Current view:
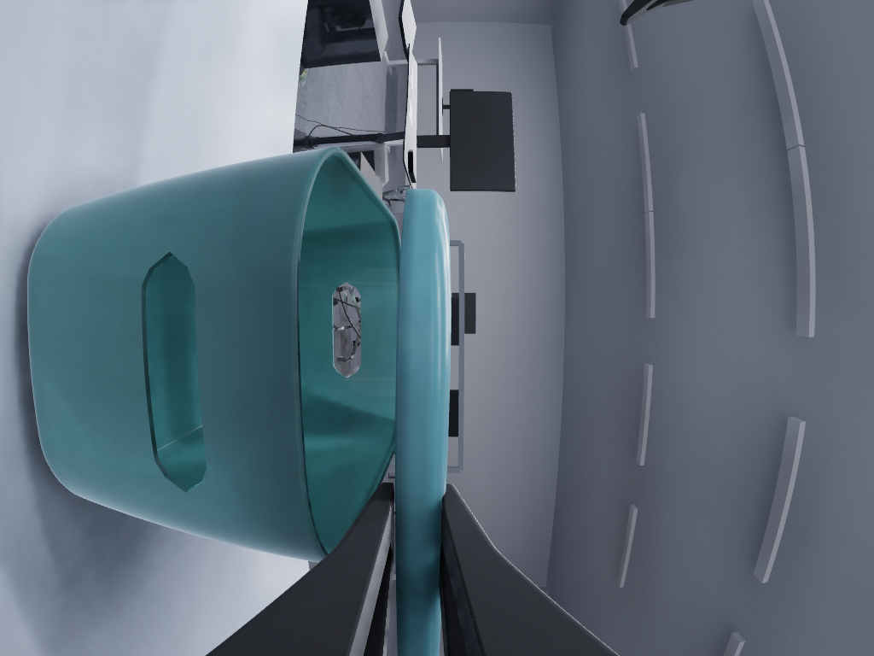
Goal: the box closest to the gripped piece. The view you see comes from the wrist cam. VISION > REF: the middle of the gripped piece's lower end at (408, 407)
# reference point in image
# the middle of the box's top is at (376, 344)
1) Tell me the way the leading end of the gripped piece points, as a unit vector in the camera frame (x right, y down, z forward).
[-1.00, -0.02, -0.04]
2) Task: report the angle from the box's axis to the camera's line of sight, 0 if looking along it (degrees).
80 degrees
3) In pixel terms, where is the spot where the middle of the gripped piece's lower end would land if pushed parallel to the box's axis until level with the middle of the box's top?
(367, 406)
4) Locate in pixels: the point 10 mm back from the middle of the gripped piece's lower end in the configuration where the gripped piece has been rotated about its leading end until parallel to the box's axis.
(428, 407)
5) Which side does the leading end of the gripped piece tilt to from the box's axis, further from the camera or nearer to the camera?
nearer
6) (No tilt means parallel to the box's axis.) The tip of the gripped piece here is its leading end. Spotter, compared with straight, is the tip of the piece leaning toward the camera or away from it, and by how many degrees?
Toward the camera, 5°
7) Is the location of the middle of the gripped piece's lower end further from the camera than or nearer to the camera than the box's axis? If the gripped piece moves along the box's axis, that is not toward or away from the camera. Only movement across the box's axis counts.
nearer
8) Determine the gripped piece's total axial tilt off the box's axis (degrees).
5 degrees
